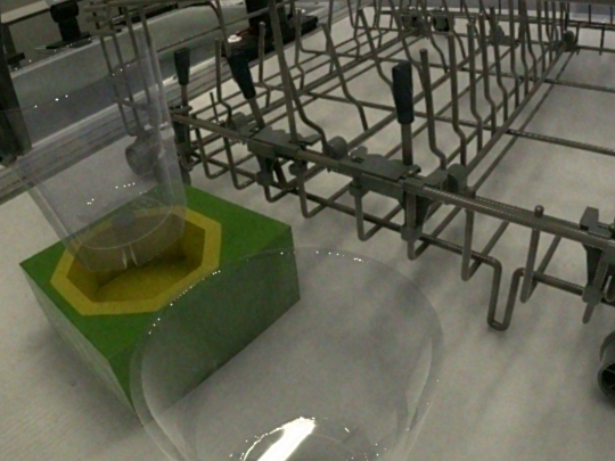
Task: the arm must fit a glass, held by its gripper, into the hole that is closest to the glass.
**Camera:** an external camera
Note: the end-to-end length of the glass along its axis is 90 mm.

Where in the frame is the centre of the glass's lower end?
(127, 228)

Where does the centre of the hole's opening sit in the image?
(136, 254)

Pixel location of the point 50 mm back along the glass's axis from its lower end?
(92, 145)

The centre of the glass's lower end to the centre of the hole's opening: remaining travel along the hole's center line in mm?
9.1 mm

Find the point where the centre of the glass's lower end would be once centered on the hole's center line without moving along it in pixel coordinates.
(131, 239)

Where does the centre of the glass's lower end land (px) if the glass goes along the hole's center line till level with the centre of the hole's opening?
(132, 242)

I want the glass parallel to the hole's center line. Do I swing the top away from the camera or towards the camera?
Away

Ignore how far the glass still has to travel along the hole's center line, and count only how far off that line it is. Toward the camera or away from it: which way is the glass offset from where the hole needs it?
Away

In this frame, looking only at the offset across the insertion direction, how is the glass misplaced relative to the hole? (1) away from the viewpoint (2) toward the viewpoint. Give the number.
1

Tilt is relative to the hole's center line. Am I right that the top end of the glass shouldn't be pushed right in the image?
No

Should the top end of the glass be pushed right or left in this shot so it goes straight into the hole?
Right.

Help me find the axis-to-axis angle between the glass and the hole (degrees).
5°
